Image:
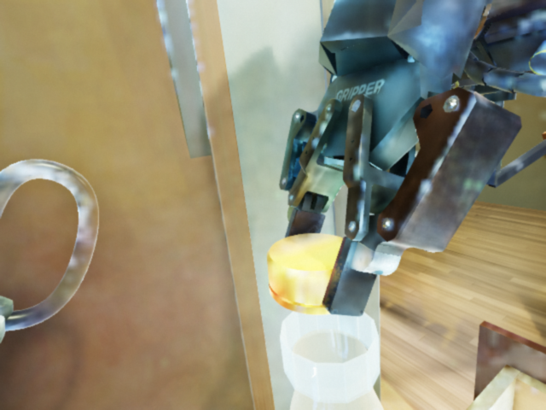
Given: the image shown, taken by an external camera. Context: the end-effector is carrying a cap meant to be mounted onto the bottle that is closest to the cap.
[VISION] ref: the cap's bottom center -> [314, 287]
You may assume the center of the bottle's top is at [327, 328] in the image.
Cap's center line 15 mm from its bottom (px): [313, 263]
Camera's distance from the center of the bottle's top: 16.4 cm
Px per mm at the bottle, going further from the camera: 1.4
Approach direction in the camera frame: [0.11, 0.96, 0.27]
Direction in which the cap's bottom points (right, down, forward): [0.08, 0.96, 0.26]

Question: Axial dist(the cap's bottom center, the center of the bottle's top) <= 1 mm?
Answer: No
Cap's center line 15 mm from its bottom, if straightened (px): [312, 264]

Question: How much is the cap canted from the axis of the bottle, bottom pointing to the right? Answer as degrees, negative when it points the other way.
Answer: -2

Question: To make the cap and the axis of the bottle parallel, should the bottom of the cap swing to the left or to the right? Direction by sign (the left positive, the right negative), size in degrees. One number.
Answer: -2

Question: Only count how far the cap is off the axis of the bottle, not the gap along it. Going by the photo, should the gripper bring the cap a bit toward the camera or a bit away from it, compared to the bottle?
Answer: A bit toward the camera, 27.9 mm.

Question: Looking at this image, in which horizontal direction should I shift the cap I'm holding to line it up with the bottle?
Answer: To the right.

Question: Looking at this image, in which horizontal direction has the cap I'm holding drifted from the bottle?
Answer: To the left.
